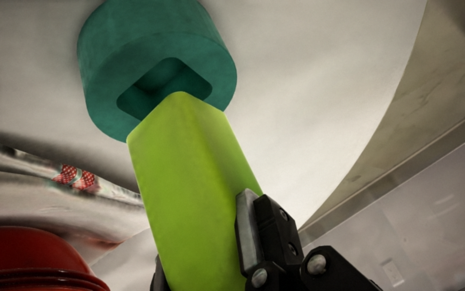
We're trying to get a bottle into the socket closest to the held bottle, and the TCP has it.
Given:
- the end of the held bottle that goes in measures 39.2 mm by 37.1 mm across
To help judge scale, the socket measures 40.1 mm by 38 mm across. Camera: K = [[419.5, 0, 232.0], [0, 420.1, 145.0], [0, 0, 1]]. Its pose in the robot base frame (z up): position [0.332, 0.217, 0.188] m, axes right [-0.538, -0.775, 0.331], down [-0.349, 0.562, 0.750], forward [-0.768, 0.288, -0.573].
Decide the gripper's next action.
Twist the bottle 7 deg clockwise, as seen from its tail end. Shift the bottle 1.5 mm further from the camera. Then guide it straight in.
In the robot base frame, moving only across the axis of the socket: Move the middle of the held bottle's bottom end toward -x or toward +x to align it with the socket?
-x
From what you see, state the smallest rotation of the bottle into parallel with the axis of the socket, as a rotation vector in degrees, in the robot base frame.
[0, 0, 0]
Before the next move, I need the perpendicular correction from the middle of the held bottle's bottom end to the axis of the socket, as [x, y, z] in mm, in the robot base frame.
[-1.4, 0.6, 0.0]
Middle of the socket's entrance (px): (165, 96)
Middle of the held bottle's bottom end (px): (176, 127)
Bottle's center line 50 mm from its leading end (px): (209, 217)
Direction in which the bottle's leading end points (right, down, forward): [-0.34, -0.75, 0.57]
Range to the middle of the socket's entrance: 21.6 cm
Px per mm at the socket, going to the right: 2.0
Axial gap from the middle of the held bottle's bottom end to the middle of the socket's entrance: 23.2 mm
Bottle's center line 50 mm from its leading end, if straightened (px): (208, 218)
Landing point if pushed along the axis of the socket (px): (164, 94)
